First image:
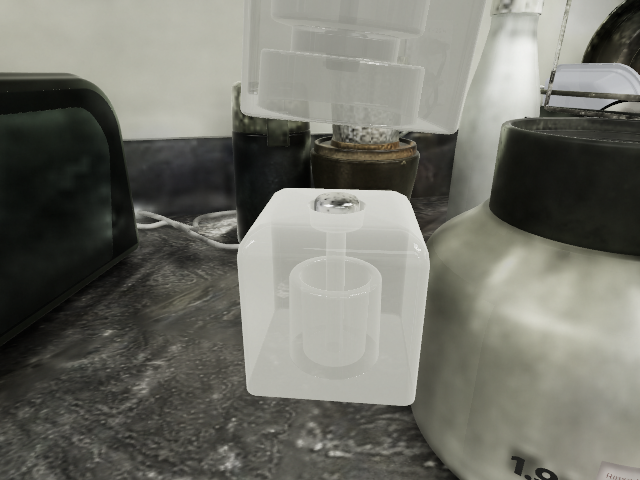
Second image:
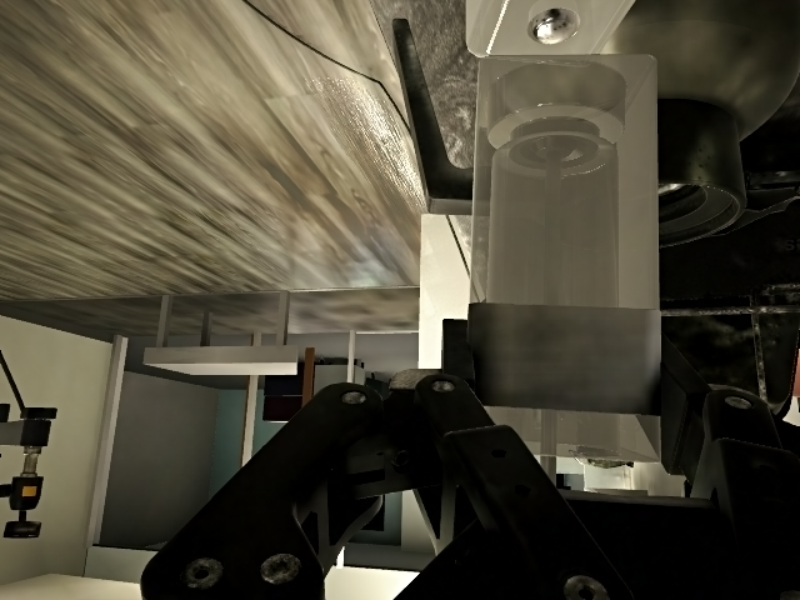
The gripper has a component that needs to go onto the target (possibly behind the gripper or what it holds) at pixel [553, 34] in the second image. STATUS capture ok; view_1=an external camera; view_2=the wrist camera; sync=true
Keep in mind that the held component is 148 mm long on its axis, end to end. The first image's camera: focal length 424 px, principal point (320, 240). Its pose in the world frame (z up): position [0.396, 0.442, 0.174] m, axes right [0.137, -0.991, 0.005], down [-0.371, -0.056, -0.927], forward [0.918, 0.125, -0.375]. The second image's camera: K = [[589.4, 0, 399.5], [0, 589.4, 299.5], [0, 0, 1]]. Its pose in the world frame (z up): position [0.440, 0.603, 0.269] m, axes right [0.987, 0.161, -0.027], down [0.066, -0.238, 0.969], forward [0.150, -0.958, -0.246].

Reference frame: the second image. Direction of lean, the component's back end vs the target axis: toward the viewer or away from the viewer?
Away
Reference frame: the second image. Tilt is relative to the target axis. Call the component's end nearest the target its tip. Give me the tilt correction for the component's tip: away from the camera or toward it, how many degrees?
Away from the camera, 5°
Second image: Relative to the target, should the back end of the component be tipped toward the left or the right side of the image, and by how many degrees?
Toward the right side, 3 degrees
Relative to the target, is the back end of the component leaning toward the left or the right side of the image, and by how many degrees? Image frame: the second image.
Toward the left side, 3 degrees
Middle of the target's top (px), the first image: (337, 194)
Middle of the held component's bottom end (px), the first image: (336, 111)
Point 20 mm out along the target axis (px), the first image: (338, 120)
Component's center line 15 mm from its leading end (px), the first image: (344, 48)
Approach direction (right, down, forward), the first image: [0.00, 0.93, 0.38]
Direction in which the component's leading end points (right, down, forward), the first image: [-0.11, 0.91, 0.40]
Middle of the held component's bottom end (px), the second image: (554, 96)
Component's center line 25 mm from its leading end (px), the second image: (553, 174)
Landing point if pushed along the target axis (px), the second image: (551, 33)
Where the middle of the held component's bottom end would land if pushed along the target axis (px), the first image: (335, 195)
